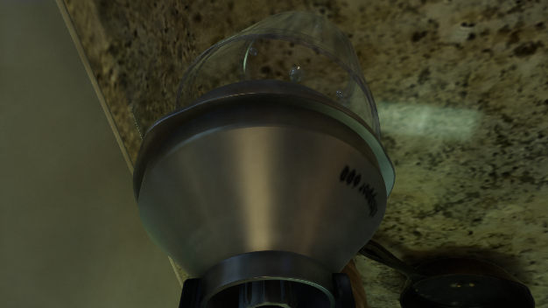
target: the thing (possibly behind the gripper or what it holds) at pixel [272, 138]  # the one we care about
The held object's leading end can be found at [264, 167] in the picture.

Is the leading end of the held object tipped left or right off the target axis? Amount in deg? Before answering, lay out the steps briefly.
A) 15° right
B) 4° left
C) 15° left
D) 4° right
Leading end at [264, 167]
50 mm back along its center line: [266, 236]
If it were straight, that would be at [240, 234]
The difference has a component of 25.1 px right
At about 2.0 px/mm, that's 25.1 / 2.0 = 12.6 mm
Its back end leans asin(12.6 / 50) = 15° that way, so its leading end points left
Final answer: C
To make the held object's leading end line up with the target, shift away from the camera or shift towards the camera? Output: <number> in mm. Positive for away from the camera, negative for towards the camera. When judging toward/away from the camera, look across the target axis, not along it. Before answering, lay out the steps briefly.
Leading end at [264, 167], target at [272, 138]
Gap along the axis ≈ 19.9 mm
Pushed straight in, it lands at [271, 148]
Its miss has a component of 9.0 px away from the camera
Scale that way ≈ 1.15 px/mm
Offset = 9.0 / 1.15 = 7.8 mm
Final answer: -7.8
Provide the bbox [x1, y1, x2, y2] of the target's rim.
[178, 38, 376, 205]
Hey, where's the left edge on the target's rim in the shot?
[178, 104]
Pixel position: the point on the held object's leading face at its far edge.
[244, 225]
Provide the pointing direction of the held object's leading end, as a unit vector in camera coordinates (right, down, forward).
[-0.06, -0.64, 0.76]
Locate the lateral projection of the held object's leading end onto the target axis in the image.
[265, 158]
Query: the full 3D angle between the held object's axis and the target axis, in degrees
15
